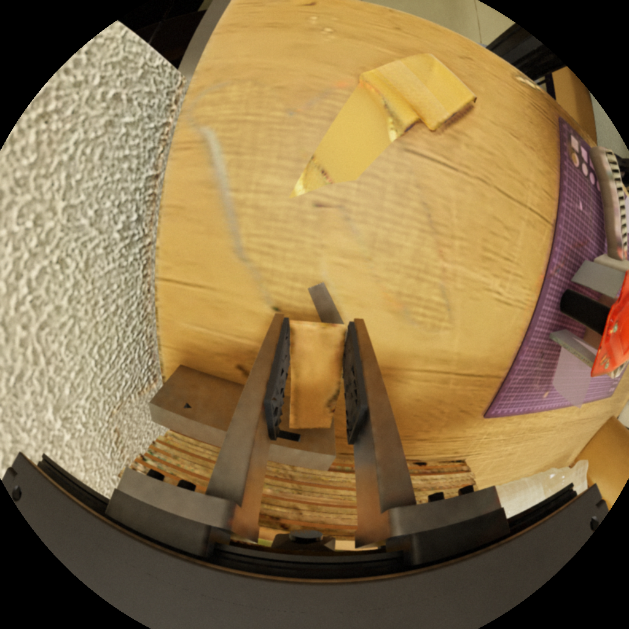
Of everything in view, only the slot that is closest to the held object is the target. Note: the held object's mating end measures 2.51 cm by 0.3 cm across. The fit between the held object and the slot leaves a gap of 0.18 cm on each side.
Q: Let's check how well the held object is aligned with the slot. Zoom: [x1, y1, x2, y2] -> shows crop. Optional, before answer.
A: [200, 270, 410, 480]
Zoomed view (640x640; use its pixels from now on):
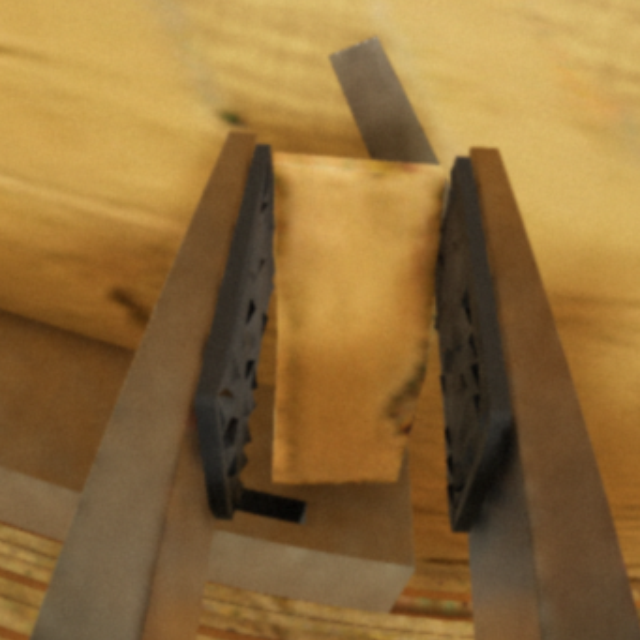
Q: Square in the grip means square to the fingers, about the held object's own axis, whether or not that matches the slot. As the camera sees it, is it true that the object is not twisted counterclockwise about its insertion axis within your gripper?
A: No
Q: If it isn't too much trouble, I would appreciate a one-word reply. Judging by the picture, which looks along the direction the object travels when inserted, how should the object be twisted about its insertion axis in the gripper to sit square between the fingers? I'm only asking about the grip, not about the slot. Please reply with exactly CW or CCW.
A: CW
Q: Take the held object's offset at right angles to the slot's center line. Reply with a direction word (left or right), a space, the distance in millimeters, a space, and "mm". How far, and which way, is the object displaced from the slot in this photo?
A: right 17 mm
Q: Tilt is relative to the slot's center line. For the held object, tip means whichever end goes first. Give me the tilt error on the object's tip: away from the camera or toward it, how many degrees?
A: Away from the camera, 11°
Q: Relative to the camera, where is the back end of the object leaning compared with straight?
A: Toward the camera
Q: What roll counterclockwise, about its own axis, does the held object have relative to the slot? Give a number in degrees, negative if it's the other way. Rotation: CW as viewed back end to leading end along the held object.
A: +7
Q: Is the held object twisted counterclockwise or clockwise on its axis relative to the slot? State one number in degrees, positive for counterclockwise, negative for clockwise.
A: +7
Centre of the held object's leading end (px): (334, 479)
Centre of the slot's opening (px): (239, 498)
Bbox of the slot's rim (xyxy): [168, 470, 307, 524]
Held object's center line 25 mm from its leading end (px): (342, 402)
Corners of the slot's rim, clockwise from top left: (174, 470), (307, 501), (305, 524), (168, 493)
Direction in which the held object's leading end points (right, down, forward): [-0.07, 0.86, 0.50]
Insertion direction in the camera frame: [-0.27, 0.90, 0.35]
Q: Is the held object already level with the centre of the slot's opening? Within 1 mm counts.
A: No
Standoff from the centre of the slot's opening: 12 mm
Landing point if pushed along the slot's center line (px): (319, 516)
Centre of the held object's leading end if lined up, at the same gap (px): (250, 460)
